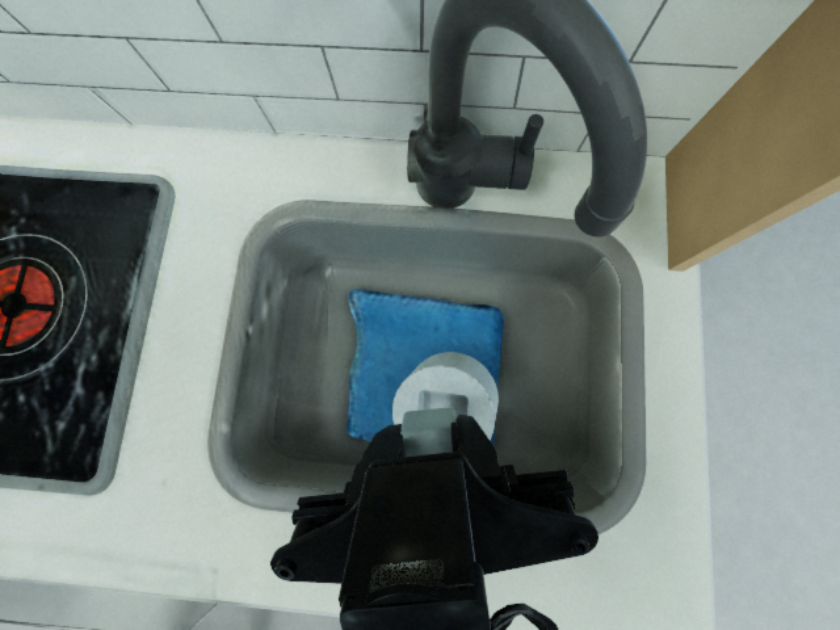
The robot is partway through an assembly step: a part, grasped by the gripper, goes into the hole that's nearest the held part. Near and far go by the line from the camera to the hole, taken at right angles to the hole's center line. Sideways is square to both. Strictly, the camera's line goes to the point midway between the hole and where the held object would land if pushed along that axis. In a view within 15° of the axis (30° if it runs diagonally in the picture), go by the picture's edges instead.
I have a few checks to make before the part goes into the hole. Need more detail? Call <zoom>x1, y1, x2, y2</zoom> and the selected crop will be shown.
<zoom>380, 340, 520, 480</zoom>
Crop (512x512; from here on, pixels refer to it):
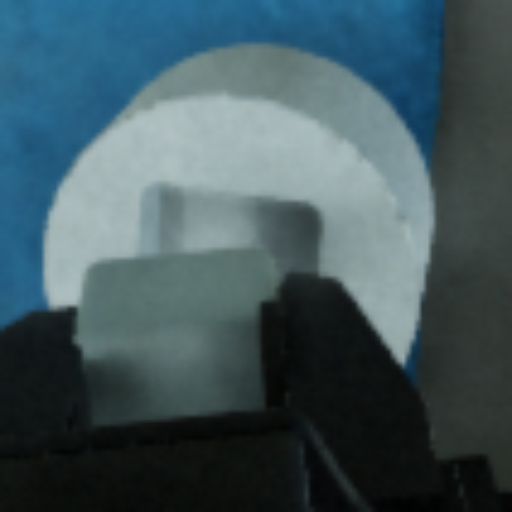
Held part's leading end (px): (187, 335)
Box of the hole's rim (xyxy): [131, 180, 323, 379]
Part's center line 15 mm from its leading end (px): (186, 390)
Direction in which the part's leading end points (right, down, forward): [0.04, -0.18, 0.98]
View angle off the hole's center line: 23.3°
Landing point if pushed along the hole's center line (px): (229, 256)
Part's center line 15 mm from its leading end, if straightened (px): (162, 383)
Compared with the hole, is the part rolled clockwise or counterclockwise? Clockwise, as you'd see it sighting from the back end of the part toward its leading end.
Counterclockwise
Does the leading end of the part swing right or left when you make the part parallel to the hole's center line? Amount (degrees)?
11.3° right
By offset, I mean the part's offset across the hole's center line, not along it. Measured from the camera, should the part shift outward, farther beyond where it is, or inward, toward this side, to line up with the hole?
Outward
